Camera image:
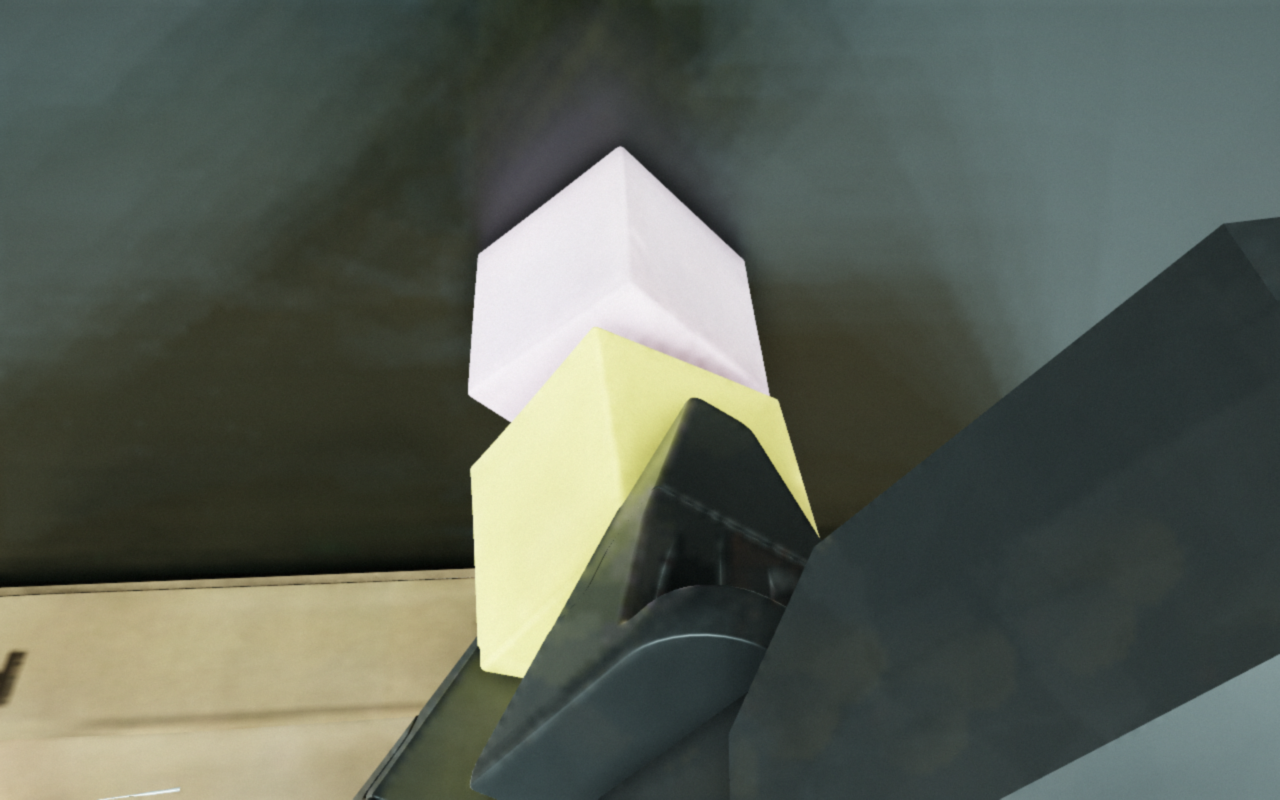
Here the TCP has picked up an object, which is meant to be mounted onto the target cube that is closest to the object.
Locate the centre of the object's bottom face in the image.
(622, 431)
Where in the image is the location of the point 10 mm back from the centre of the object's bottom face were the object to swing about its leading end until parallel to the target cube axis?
(625, 483)
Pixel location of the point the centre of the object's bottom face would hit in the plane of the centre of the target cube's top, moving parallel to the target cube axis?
(620, 389)
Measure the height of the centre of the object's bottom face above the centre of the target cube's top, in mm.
9
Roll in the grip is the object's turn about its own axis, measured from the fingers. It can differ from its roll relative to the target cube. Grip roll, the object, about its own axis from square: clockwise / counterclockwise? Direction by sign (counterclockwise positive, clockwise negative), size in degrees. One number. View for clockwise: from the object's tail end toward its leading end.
0
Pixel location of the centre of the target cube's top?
(620, 398)
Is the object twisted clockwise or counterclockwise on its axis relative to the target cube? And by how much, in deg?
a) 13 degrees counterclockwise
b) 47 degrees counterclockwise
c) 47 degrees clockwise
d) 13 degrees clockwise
a
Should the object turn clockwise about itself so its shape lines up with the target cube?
yes
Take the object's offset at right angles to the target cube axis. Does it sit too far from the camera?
No.
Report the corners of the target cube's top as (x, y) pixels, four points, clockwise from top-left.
(463, 395), (629, 281), (773, 400), (613, 492)
